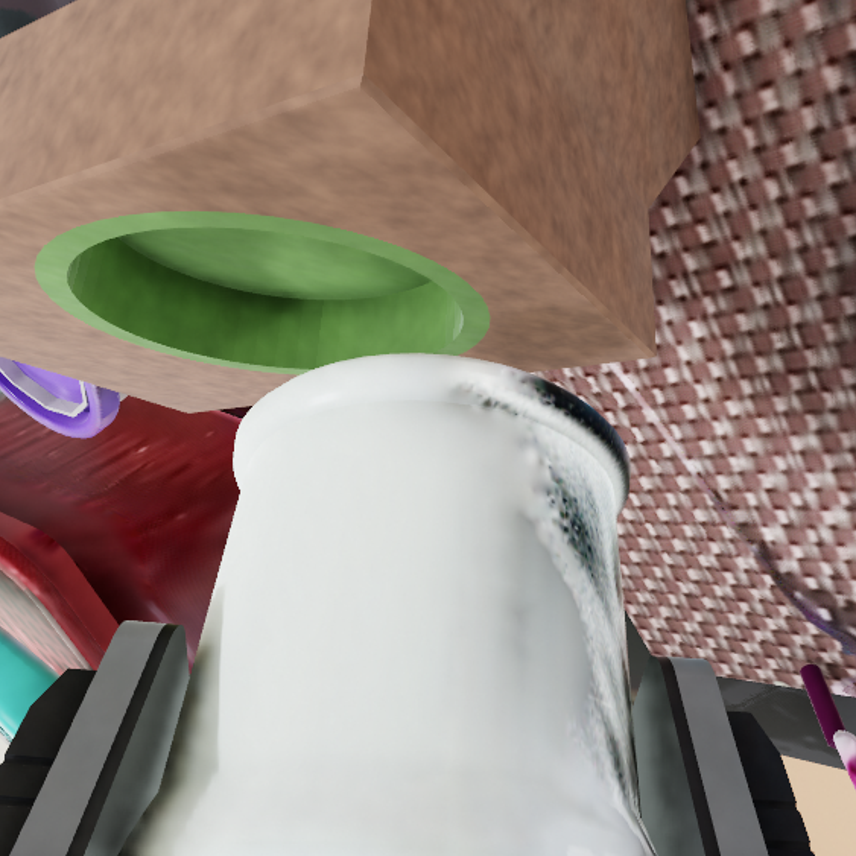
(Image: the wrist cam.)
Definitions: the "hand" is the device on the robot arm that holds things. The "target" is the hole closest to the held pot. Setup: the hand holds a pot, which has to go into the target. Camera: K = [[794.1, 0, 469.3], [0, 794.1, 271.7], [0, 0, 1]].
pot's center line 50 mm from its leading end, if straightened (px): [412, 819]
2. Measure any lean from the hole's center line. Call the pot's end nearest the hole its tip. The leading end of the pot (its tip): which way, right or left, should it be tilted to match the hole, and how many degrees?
Left, 4°
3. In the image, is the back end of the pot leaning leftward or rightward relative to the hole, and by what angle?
Leftward, 4°
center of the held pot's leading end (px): [433, 465]
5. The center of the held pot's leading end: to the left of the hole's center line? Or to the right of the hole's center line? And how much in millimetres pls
right, 29.7 mm
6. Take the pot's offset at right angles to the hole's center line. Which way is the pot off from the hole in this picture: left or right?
right
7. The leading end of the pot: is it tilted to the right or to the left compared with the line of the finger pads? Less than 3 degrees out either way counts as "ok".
ok
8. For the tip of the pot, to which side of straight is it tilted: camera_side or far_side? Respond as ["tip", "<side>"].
["tip", "far_side"]
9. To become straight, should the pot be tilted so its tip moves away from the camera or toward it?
It should be tilted so its tip moves toward the camera.
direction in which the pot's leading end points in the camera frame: [0.05, -0.73, 0.68]
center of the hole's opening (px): [273, 313]
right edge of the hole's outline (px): [461, 331]
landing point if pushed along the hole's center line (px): [440, 327]
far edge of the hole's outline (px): [283, 368]
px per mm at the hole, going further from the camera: 2.0
